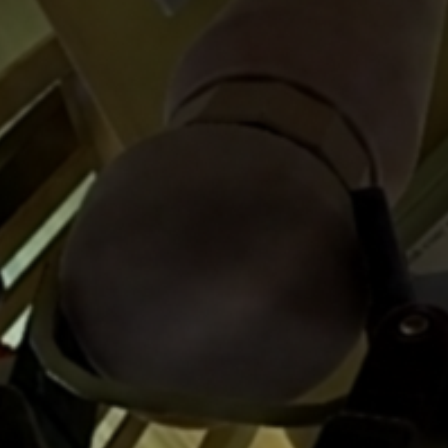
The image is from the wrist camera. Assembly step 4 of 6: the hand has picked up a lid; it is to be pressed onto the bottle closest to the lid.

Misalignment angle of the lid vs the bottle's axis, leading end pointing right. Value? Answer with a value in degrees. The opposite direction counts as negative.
-13
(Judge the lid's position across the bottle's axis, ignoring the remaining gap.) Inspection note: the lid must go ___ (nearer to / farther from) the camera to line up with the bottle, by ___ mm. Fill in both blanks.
Farther from, 4.3 mm
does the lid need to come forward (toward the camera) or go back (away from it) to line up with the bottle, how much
back, 4.3 mm
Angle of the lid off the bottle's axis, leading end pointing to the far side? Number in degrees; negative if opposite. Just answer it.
10
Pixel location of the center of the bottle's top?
[245, 217]
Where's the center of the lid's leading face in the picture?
[217, 254]
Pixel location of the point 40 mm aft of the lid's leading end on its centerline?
[207, 391]
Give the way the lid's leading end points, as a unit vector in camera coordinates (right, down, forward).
[0.06, -0.57, 0.82]
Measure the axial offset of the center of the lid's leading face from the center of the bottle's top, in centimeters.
2.04 cm
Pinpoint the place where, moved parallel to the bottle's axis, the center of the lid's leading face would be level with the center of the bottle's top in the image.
[245, 200]
